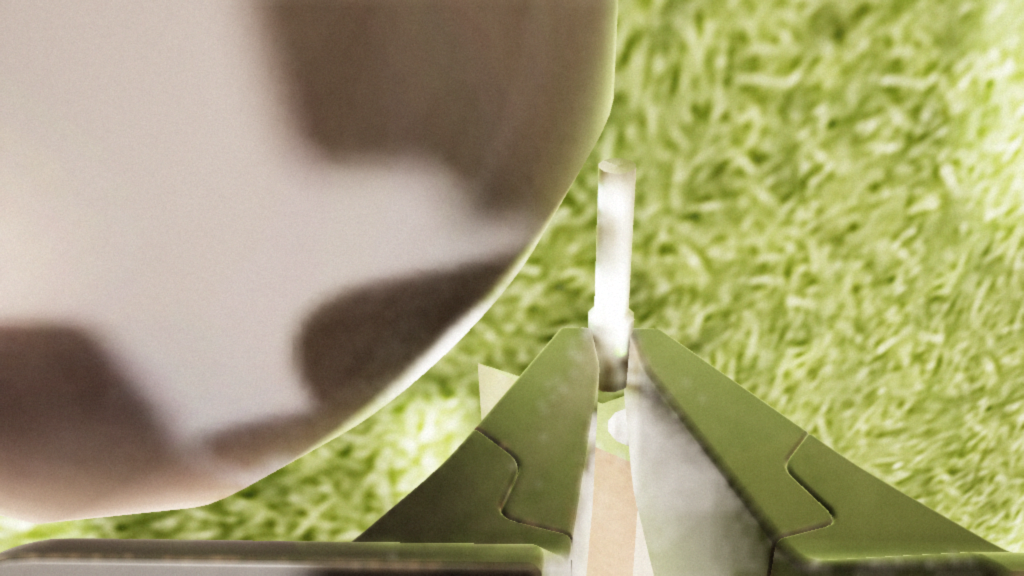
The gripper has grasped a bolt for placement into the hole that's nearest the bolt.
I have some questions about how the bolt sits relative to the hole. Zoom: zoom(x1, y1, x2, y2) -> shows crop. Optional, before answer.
zoom(460, 170, 840, 550)
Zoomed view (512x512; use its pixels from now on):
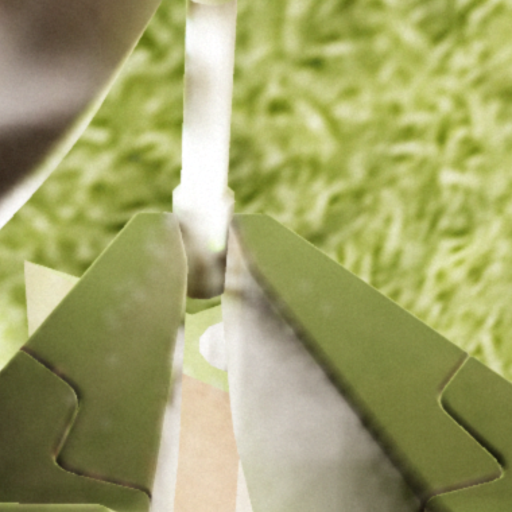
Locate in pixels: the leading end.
(200, 280)
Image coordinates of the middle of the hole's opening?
(239, 346)
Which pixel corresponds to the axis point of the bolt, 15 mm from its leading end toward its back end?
(205, 153)
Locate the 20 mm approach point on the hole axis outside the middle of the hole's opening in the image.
(249, 192)
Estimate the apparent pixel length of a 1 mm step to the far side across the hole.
6.2
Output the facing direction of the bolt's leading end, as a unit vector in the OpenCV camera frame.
[0.03, 0.84, 0.54]
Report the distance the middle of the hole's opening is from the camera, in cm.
12.2 cm
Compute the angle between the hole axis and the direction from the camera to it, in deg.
48
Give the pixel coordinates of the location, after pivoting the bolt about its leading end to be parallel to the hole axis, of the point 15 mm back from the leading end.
(205, 153)
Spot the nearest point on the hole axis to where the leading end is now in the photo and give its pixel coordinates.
(244, 261)
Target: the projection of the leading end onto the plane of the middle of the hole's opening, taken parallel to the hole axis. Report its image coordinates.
(196, 365)
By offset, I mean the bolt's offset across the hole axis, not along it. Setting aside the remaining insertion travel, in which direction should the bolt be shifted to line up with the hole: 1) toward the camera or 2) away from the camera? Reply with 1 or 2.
2
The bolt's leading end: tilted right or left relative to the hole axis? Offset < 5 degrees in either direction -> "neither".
neither
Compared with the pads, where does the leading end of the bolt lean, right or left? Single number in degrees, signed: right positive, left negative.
1
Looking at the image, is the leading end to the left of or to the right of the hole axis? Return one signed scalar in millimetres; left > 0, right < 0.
4.4
